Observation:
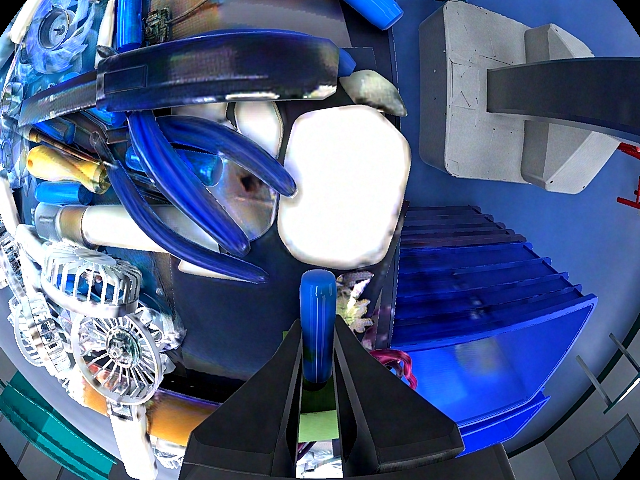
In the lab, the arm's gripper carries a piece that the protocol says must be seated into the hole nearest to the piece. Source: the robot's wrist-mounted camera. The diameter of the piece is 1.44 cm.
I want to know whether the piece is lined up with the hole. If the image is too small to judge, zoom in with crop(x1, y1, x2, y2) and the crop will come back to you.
crop(200, 300, 350, 450)
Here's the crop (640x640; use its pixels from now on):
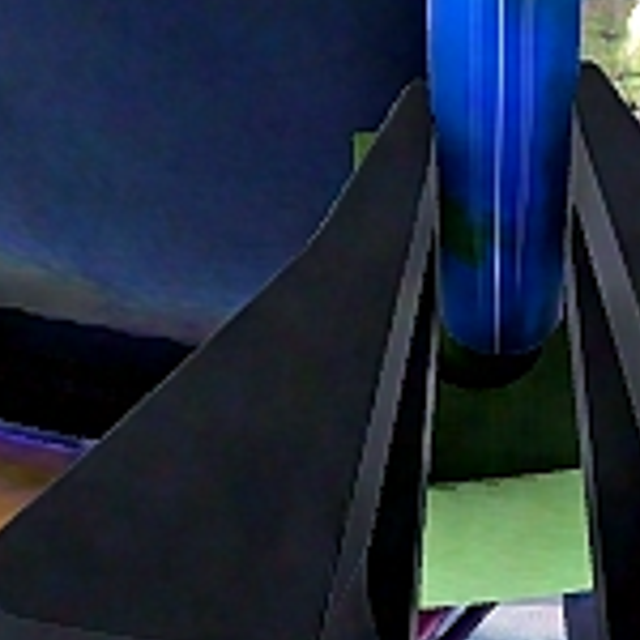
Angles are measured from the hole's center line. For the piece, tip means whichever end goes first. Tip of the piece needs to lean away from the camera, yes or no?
Yes
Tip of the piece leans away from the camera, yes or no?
No
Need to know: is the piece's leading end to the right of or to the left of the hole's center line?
Right
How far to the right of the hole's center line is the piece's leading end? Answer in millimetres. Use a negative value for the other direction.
2.6
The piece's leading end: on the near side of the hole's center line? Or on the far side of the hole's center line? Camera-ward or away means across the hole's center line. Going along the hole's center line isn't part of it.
Far side
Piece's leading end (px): [501, 315]
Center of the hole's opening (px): [479, 336]
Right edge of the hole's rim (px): [544, 335]
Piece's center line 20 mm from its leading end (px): [501, 198]
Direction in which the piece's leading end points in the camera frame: [-0.01, 0.93, 0.37]
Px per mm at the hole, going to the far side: 6.8
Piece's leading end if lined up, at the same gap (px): [478, 328]
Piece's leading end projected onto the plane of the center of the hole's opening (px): [501, 323]
